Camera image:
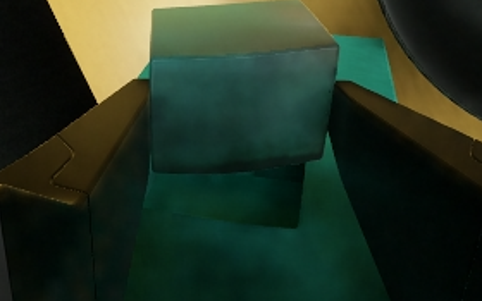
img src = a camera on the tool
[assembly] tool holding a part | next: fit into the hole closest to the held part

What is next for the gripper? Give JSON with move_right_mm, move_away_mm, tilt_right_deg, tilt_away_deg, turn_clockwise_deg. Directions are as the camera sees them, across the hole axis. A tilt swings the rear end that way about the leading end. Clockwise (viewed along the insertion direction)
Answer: {"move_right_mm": -2.9, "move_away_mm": 5.0, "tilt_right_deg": -1, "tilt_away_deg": 0, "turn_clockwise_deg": 20}
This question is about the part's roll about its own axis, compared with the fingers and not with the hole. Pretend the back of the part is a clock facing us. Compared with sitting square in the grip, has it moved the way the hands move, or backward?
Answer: It has moved backward, 4°.
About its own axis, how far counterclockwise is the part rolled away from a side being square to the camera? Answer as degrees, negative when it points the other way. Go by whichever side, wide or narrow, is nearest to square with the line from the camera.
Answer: 10
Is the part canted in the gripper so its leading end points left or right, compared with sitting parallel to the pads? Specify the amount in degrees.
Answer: 1° right
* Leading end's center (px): (229, 133)
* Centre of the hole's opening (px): (218, 167)
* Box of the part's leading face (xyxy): [150, 97, 326, 180]
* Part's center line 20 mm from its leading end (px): (231, 62)
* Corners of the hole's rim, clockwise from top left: (159, 118), (307, 138), (300, 235), (112, 201)
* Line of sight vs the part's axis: 56°
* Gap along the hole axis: 14.5 mm
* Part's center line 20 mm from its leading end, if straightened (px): (229, 62)
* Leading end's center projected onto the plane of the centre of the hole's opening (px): (228, 179)
